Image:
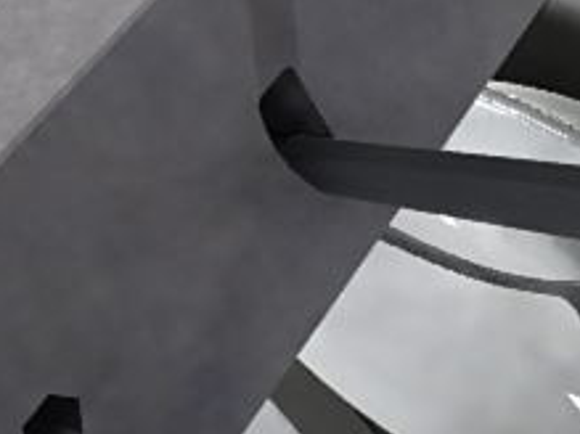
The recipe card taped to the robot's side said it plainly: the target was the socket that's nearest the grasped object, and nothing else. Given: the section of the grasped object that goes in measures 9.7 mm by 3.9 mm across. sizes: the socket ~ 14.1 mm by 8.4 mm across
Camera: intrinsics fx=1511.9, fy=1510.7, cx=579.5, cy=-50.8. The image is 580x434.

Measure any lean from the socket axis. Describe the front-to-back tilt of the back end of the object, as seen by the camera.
Leaning toward the camera
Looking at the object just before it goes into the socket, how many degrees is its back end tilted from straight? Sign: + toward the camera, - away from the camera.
+10°
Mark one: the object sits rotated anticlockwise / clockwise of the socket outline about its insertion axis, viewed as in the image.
anticlockwise
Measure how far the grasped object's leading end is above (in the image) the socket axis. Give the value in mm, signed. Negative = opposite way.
-5
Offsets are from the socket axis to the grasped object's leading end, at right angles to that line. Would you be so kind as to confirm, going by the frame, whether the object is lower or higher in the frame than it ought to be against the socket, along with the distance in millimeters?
Lower, 5 mm
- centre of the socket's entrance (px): [294, 125]
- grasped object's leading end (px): [302, 164]
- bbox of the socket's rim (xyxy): [258, 68, 333, 177]
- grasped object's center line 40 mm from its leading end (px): [534, 200]
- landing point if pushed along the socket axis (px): [288, 162]
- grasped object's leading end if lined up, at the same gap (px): [308, 127]
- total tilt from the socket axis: 10 degrees
